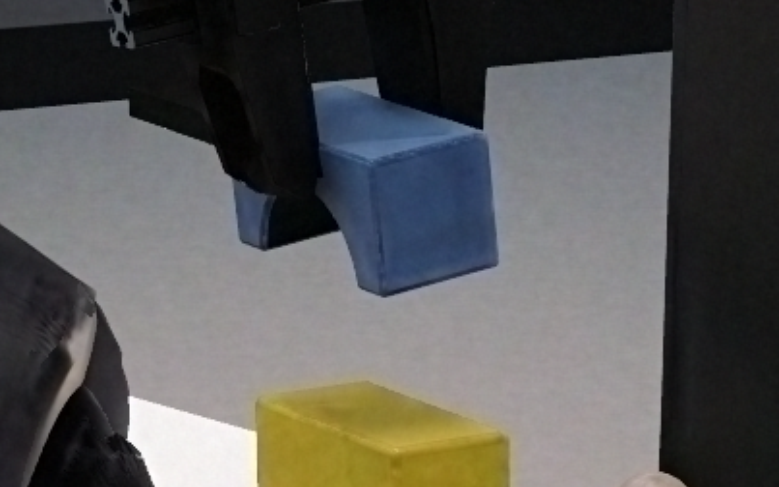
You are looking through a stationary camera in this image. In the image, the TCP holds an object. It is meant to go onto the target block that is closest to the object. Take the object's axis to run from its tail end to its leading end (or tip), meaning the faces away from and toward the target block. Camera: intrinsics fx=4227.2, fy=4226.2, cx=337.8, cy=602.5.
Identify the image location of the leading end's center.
(367, 255)

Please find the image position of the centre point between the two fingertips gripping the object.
(359, 171)

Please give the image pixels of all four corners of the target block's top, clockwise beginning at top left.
(252, 394), (367, 378), (513, 432), (393, 450)

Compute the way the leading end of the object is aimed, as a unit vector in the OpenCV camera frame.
[0.10, 0.93, 0.36]

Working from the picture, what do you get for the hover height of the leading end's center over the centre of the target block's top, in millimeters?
33 mm

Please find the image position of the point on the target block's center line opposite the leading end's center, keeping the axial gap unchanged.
(378, 261)

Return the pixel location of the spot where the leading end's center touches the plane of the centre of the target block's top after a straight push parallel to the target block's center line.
(368, 405)

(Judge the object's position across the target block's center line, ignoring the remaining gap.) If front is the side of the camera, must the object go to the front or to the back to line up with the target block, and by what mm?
To the front, 7 mm.

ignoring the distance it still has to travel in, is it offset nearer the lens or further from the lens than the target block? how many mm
further from the lens, 7 mm

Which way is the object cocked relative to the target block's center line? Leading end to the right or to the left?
right

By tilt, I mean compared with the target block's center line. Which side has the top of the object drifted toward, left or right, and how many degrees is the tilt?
Left, 5°

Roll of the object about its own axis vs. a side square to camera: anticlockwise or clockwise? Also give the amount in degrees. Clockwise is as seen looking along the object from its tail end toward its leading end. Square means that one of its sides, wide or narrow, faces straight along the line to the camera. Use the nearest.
anticlockwise, 30°

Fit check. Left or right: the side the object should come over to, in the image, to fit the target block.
Right

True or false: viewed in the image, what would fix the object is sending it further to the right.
True

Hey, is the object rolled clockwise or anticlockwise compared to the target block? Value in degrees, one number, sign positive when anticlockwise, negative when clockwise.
1

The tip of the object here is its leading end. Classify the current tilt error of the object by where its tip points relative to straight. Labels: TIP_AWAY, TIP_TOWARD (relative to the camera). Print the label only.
TIP_AWAY

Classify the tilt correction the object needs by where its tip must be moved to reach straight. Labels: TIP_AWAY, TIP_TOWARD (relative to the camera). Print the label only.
TIP_TOWARD
